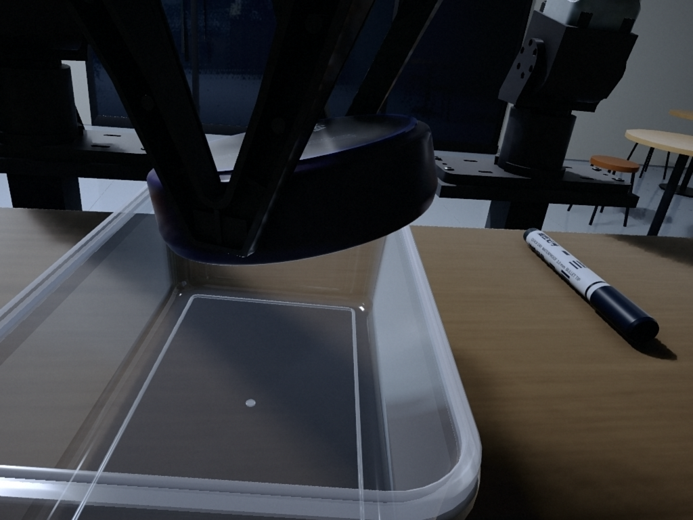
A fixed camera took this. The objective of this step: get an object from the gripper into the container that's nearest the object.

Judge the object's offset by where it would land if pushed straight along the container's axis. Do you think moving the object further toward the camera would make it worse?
Yes
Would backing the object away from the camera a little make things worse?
No
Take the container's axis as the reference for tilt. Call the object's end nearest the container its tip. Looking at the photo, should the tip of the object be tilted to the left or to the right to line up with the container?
To the left.
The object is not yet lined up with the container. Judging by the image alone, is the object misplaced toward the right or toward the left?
Toward the right
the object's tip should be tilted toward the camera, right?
no
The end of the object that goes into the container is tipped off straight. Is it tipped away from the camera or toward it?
toward
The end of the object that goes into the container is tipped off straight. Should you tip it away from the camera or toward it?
away
